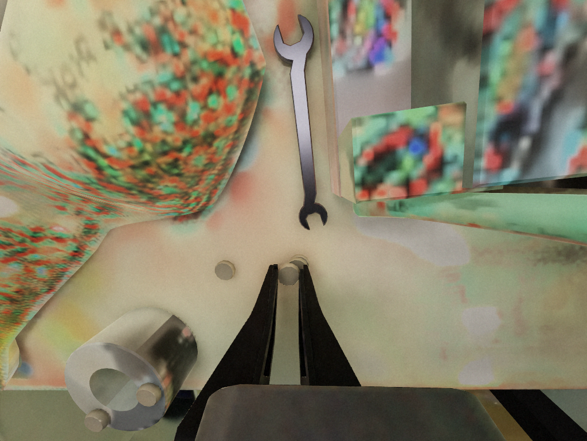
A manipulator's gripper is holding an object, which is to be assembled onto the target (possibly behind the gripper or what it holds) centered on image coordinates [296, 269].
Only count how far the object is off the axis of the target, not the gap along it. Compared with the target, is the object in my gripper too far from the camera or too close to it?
It's too far from the camera.
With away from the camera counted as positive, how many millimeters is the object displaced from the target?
2.3 mm
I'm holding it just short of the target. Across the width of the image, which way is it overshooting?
To the left.
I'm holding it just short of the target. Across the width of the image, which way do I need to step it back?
To the right.
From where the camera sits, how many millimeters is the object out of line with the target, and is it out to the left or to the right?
5.1 mm, to the left
